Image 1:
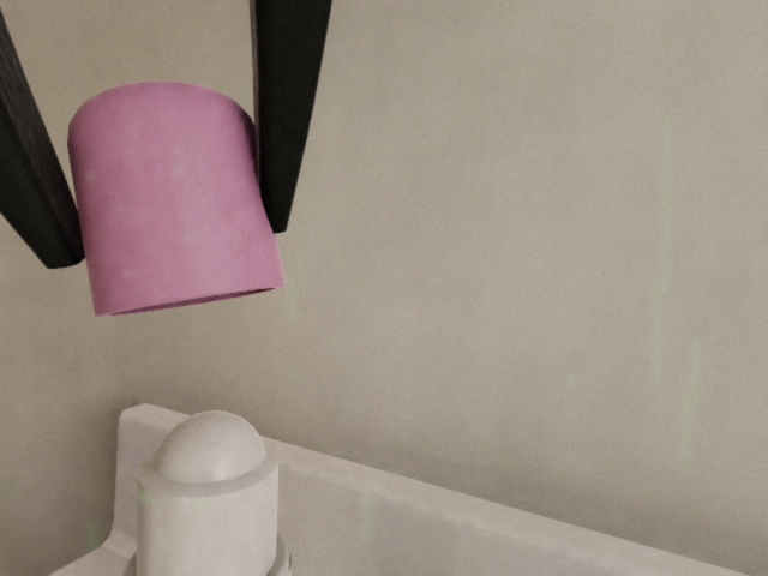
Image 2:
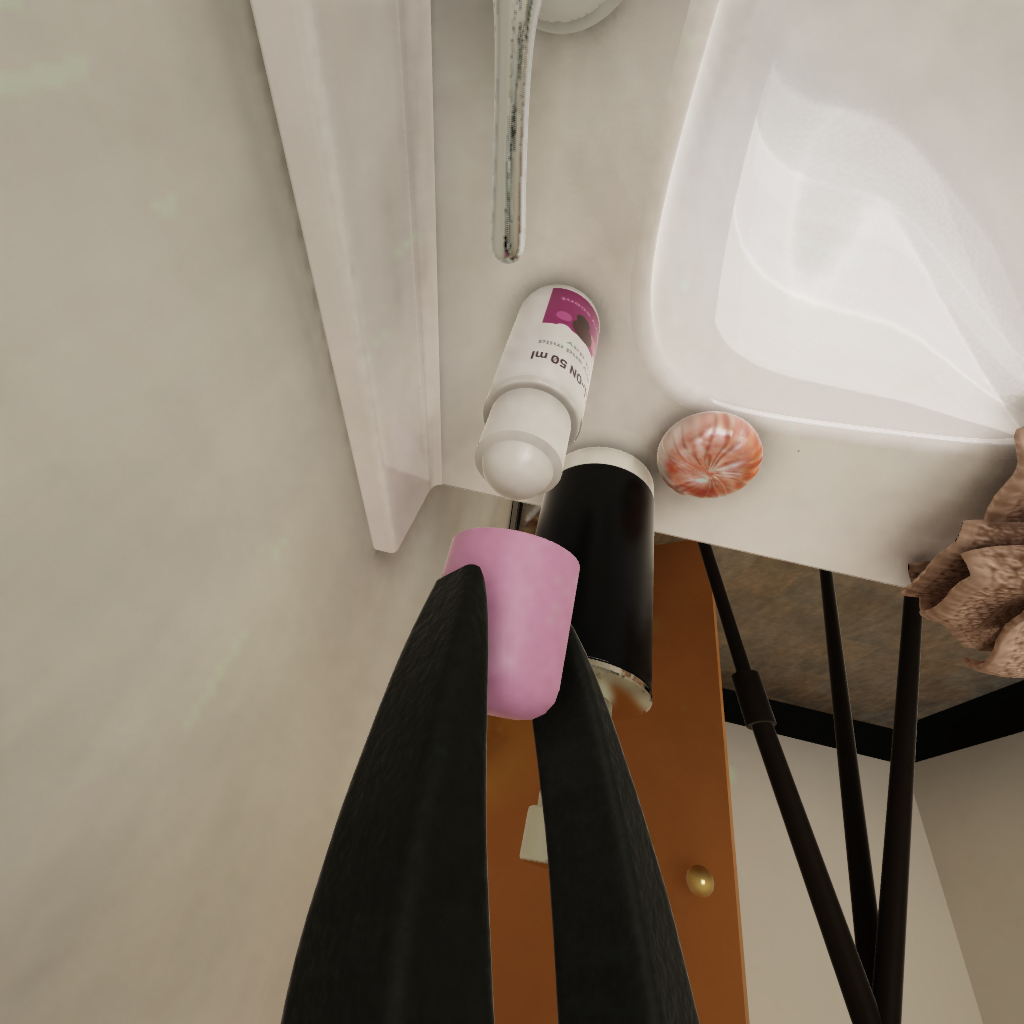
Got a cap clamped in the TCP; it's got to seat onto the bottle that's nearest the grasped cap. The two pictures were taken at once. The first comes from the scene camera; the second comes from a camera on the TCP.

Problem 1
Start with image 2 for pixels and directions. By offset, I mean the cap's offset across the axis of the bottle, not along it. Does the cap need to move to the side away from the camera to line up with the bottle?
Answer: Yes
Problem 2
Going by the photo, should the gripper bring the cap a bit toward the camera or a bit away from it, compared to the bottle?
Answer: A bit away from the camera, 2.8 mm.
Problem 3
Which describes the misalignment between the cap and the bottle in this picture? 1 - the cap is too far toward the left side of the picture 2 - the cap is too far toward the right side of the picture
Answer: 2
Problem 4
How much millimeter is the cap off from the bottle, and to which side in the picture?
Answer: 6.5 mm to the right
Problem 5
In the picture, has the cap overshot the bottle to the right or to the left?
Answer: It has overshot to the right.
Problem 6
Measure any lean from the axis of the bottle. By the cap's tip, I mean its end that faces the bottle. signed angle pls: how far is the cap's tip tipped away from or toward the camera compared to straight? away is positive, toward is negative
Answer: -13.7°
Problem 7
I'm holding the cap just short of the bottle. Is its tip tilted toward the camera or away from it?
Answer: Toward the camera.
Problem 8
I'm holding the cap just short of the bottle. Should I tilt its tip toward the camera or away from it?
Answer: Away from the camera.
